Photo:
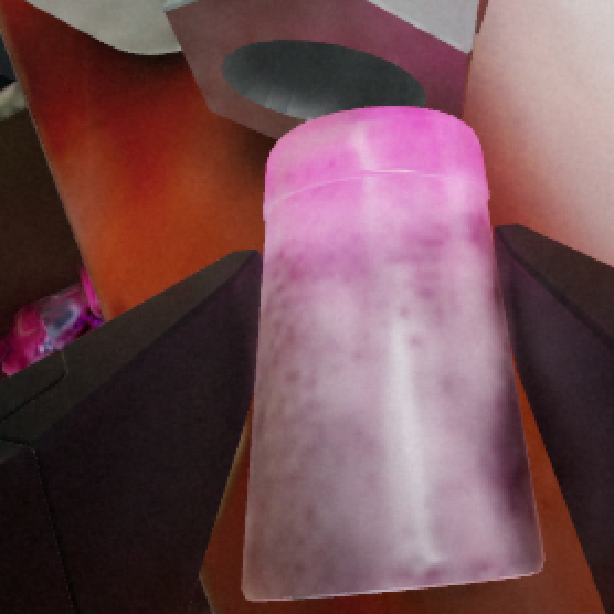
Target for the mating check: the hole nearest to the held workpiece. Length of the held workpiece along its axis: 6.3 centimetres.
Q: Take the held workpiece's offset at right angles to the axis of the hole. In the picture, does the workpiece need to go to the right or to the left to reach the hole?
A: It needs to go to the left.
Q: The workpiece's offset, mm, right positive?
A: 11.6 mm
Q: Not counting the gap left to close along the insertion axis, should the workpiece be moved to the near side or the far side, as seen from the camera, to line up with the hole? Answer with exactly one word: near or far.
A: far
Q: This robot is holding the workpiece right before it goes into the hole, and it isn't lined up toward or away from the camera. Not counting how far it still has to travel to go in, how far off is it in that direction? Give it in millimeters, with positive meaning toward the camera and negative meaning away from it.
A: +3.0 mm
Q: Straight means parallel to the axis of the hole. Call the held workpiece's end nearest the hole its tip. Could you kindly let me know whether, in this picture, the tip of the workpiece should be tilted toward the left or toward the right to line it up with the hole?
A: The tip should be tilted toward the right.
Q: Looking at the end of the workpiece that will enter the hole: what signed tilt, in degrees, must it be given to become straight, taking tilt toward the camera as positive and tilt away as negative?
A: 4°
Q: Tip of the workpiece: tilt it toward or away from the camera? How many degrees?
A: Toward, 4°
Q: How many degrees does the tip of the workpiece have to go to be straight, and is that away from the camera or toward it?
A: 4°, toward the camera
